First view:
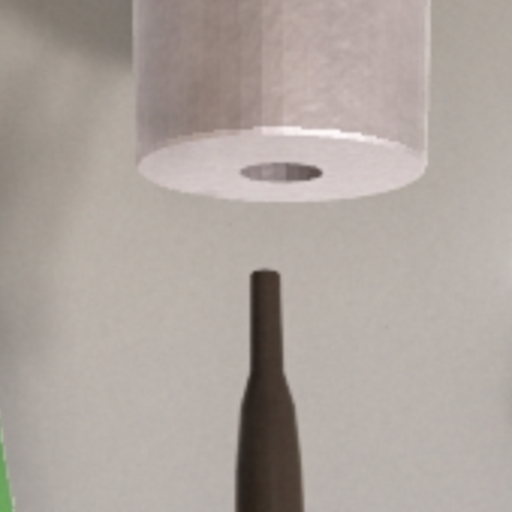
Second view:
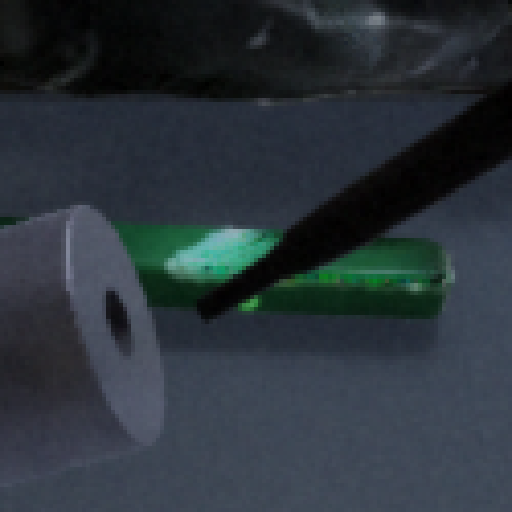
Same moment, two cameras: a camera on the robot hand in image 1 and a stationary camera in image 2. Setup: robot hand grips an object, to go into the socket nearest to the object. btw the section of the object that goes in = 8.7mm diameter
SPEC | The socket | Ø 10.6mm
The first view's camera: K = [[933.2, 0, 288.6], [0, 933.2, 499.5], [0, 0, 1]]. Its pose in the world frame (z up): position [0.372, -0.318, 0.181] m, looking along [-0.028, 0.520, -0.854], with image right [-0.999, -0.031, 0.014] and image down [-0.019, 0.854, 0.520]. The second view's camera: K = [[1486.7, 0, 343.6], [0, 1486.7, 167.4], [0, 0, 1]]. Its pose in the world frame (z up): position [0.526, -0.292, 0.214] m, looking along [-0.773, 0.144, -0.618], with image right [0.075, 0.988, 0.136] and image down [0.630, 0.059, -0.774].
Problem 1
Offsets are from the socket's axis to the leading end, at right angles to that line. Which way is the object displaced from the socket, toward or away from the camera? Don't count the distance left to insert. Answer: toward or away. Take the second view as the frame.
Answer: toward
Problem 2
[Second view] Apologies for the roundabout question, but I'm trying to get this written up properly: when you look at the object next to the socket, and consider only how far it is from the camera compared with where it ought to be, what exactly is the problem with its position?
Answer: It's too close to the camera
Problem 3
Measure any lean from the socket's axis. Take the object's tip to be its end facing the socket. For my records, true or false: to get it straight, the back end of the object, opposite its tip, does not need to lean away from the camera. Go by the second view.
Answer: False
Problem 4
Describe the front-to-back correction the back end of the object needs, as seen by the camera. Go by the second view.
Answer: Leaning away from the camera
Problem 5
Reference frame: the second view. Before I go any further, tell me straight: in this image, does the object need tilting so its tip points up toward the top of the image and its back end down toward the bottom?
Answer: Yes
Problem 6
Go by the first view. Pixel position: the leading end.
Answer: [265, 276]
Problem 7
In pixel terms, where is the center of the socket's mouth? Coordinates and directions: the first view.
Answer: [281, 173]
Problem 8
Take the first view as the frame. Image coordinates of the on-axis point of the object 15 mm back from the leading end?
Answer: [267, 387]
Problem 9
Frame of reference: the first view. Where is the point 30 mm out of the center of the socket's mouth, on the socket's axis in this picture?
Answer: [280, 410]
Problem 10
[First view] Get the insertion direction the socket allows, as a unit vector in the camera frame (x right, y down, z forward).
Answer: [0.01, -0.99, -0.11]
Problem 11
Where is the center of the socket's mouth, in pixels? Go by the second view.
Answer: [119, 324]
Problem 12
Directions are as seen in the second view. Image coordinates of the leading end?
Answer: [203, 311]
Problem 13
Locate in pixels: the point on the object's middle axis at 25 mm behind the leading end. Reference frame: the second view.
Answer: [343, 224]
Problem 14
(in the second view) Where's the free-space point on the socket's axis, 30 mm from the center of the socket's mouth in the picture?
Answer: [314, 267]
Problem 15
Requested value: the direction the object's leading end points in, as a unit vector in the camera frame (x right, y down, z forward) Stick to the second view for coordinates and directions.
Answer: [-0.81, 0.51, 0.29]
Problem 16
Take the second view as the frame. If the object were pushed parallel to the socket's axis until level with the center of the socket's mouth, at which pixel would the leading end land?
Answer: [120, 335]
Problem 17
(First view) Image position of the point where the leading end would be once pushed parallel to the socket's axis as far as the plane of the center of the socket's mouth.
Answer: [265, 173]
